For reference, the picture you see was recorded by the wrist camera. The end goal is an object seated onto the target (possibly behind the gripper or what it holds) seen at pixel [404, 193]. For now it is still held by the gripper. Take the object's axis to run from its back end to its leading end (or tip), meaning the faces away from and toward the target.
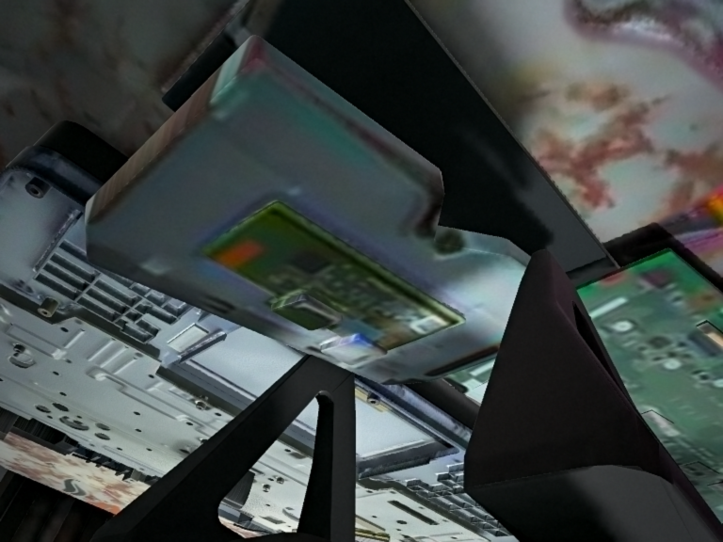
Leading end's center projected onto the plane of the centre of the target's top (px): (383, 191)
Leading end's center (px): (364, 271)
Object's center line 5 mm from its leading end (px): (365, 288)
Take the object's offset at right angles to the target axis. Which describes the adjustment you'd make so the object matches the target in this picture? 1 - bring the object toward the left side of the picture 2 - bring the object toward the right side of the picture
2
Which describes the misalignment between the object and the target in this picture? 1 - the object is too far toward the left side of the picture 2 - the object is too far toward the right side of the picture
1
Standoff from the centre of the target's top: 30.7 mm
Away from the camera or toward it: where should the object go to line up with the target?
Toward it
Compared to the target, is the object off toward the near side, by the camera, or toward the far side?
Toward the far side, 1.0 mm.
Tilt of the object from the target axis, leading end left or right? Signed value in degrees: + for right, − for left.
-14
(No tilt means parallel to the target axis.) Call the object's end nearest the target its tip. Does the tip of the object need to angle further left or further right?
Further right
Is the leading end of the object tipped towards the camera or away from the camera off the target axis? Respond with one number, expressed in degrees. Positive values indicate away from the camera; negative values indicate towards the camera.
-5
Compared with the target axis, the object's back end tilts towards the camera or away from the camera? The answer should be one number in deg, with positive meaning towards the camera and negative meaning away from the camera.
-5
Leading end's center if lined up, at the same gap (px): (387, 274)
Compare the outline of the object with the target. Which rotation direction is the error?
Clockwise
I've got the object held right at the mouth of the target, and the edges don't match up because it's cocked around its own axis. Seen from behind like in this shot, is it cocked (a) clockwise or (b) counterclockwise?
a
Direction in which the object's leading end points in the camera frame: [-0.05, -0.82, 0.57]
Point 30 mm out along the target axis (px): (388, 272)
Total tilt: 15°
